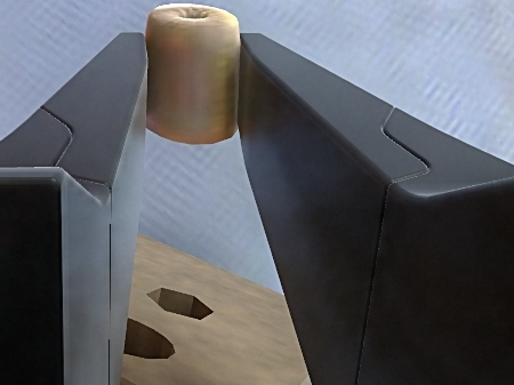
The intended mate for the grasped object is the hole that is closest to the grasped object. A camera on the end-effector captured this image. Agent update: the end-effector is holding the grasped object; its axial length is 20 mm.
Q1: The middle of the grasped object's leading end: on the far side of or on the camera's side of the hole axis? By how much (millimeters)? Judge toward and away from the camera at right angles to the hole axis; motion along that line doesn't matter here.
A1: far side, 0.6 mm
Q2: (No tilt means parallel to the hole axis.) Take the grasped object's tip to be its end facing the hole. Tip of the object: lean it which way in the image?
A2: Left
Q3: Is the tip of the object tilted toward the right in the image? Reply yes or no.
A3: yes
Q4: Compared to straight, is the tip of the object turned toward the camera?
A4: No
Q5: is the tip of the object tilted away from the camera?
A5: yes
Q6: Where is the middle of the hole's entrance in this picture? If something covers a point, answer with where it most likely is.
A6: (121, 332)
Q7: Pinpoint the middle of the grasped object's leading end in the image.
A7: (187, 124)
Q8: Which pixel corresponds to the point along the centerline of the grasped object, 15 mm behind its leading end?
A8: (191, 41)
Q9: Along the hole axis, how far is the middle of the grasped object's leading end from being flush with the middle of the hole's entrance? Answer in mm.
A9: 33.1 mm
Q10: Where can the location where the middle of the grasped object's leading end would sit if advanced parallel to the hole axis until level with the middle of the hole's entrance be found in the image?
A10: (137, 335)
